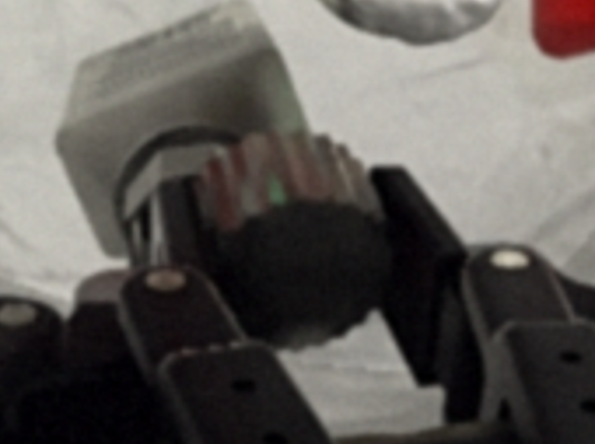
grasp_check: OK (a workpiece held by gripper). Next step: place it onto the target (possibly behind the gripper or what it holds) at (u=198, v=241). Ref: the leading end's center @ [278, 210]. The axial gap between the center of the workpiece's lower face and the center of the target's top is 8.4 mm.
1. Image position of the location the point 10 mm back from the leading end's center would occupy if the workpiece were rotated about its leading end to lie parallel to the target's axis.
[285, 234]
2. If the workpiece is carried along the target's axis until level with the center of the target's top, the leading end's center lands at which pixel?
[272, 192]
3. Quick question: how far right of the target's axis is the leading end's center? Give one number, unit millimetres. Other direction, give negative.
14.7
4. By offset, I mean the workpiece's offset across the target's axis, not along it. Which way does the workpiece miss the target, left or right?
right
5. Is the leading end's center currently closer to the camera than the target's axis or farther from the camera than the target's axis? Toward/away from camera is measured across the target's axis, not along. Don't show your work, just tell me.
closer
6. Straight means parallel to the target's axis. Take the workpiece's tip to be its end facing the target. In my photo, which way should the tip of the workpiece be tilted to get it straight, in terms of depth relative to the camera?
Away from the camera
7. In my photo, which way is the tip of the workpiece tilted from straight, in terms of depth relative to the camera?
Toward the camera
